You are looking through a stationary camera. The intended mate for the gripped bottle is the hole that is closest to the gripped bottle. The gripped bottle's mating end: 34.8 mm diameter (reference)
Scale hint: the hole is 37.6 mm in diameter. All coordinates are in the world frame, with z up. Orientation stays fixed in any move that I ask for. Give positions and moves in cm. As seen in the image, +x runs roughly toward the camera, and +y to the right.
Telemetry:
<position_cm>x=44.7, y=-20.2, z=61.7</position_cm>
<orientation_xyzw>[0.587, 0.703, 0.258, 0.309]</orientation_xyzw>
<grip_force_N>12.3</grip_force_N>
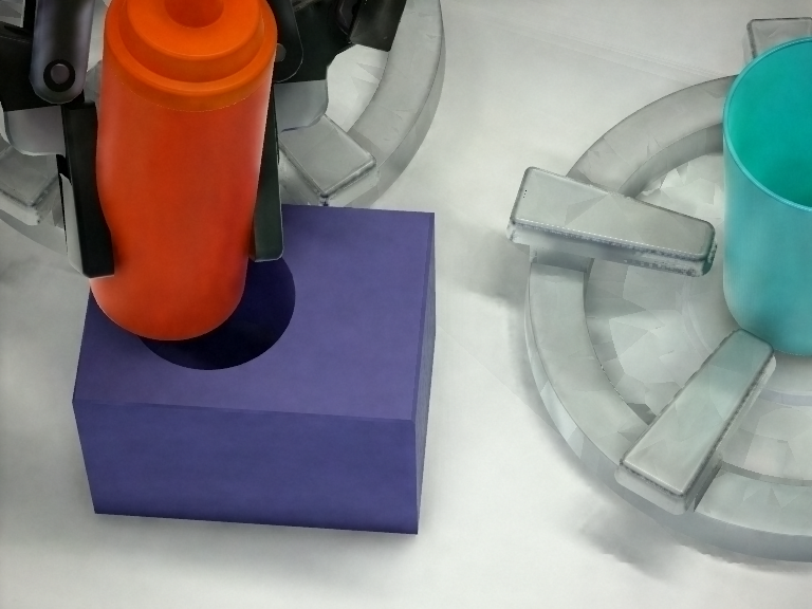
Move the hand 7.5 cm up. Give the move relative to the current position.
x=0.0, y=0.0, z=7.5
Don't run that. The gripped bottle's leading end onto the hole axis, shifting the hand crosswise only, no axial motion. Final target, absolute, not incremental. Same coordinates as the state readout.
x=45.1, y=-19.2, z=61.7
